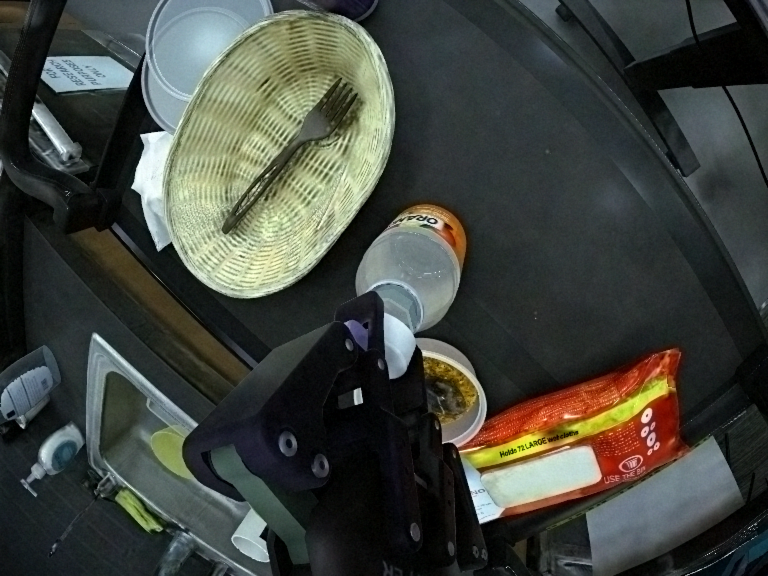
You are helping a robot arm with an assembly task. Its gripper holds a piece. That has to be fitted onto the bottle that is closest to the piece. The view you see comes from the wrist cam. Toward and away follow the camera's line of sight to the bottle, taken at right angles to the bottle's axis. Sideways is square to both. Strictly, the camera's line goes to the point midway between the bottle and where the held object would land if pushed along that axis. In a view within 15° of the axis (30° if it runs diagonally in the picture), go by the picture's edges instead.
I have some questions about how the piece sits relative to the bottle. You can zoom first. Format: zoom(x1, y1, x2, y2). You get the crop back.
zoom(310, 260, 450, 400)
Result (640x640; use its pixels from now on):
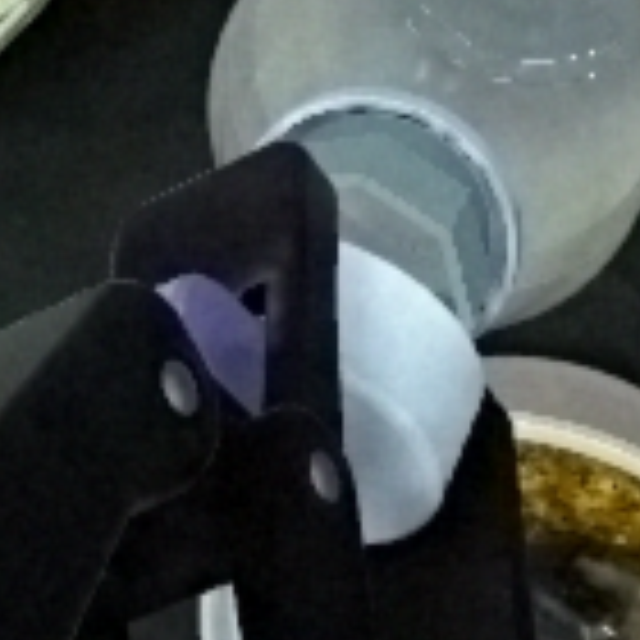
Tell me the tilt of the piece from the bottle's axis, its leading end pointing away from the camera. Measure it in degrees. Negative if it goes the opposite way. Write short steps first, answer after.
If it were straight, the piece would be seen about 34° from end-on
It's seen about 56° from end-on
Its rear end leans 56 - 34 = 22° further from the camera, so its leading end points nearer to the camera
Final answer: -22
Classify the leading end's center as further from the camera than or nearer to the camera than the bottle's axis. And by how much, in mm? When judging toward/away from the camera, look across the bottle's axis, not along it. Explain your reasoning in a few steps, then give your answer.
Leading end at [322, 341], bottle at [341, 295]
Gap along the axis ≈ 9.1 mm
Pushed straight on, it lands at [344, 297]
Its miss has a component of 0.6 px further from the camera
Scale that way ≈ 8.05 px/mm
Offset = 0.6 / 8.05 = 0.1 mm
Final answer: further, 0.1 mm
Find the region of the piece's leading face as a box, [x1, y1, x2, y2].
[167, 223, 484, 446]
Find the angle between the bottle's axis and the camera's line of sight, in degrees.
32°
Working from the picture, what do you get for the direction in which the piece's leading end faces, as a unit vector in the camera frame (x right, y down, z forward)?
[0.35, -0.68, 0.65]
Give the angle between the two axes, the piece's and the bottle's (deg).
22°
